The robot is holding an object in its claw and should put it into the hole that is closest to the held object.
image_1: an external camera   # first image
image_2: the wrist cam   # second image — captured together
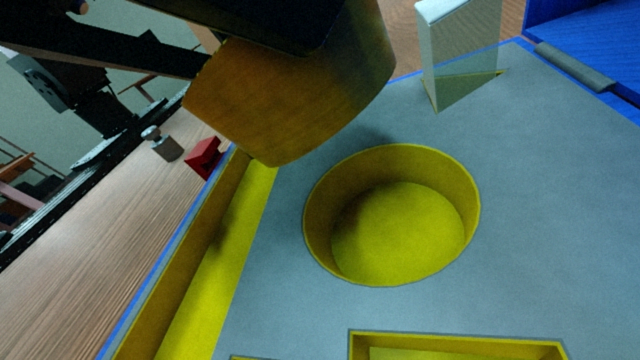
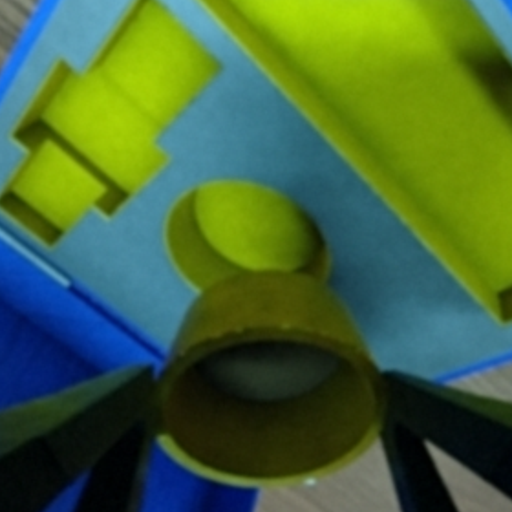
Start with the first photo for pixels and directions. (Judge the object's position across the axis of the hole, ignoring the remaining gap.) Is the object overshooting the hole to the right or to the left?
left
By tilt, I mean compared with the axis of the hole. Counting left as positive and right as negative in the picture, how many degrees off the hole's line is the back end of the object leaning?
13°
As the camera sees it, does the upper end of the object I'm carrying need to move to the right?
Yes
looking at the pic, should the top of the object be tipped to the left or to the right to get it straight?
right
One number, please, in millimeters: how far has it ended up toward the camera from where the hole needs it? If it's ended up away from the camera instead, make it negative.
-15.1 mm
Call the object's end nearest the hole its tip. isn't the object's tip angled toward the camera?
yes
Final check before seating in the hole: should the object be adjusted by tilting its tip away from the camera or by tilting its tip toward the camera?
It should be adjusted by tilting its tip 11° away from the camera.
